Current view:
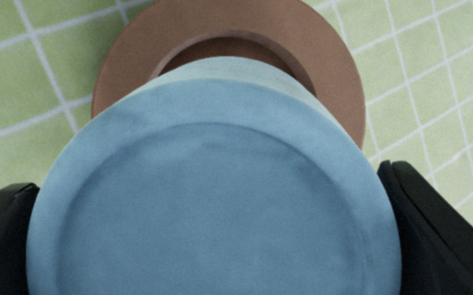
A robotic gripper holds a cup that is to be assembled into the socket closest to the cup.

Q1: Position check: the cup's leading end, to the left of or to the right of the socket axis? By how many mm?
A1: left, 3.6 mm

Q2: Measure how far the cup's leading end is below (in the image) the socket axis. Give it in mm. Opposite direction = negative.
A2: +13.3

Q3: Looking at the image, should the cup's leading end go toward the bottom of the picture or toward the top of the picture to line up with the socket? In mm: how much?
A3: up, 13.3 mm

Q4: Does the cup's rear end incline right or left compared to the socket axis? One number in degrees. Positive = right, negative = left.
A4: -5

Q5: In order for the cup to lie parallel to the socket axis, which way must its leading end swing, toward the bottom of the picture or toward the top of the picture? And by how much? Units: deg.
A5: 0°
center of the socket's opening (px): [229, 120]
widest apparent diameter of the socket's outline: 181 px
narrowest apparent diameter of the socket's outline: 177 px
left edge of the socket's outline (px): [139, 120]
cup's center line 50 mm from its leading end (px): [218, 209]
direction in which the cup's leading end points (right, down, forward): [0.05, -0.07, 1.00]

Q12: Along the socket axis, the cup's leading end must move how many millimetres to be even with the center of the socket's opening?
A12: Can't tell exactly from nearly end-on: roughly 24 to 42 mm. A look from the side would settle it.
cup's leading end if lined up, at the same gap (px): [236, 128]
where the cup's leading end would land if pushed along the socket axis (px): [221, 151]
